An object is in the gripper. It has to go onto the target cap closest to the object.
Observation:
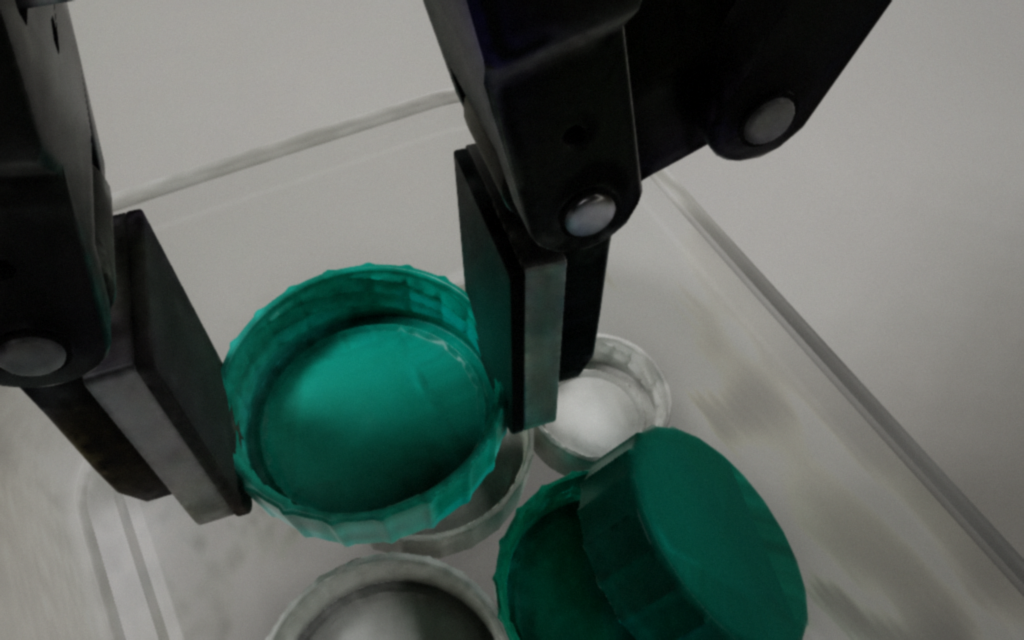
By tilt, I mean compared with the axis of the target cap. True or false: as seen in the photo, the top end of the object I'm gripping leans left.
True

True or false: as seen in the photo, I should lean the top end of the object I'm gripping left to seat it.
False

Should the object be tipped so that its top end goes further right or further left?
right

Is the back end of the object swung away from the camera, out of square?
Yes

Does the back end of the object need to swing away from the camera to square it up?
No

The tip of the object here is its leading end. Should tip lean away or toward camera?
away

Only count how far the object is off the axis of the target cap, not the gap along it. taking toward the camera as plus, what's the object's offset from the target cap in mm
+7 mm

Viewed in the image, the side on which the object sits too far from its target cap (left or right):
Left
